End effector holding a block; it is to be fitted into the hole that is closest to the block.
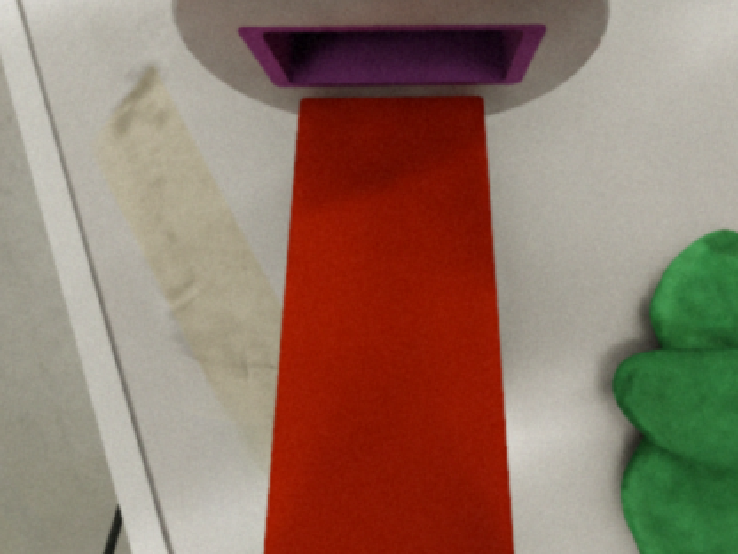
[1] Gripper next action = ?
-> Swing the block's back end 11 degrees away from the camera, pivoting on its leading end. Move the block 15 mm towards the camera. Then slide it straight in.
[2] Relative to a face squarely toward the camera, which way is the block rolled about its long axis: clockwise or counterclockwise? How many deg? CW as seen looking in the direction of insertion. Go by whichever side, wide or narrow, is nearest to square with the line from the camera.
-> Counterclockwise, 3 degrees
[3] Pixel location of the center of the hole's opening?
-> (395, 59)
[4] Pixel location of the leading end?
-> (393, 113)
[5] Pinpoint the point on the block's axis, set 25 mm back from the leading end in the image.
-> (392, 257)
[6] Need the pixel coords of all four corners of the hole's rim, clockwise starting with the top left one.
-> (259, 31), (526, 28), (504, 81), (290, 83)
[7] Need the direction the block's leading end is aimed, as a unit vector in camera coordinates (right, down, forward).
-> [-0.01, -0.94, 0.33]
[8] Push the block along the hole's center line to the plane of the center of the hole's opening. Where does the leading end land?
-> (393, 101)
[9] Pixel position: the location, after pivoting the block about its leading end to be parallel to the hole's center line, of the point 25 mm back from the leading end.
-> (395, 262)
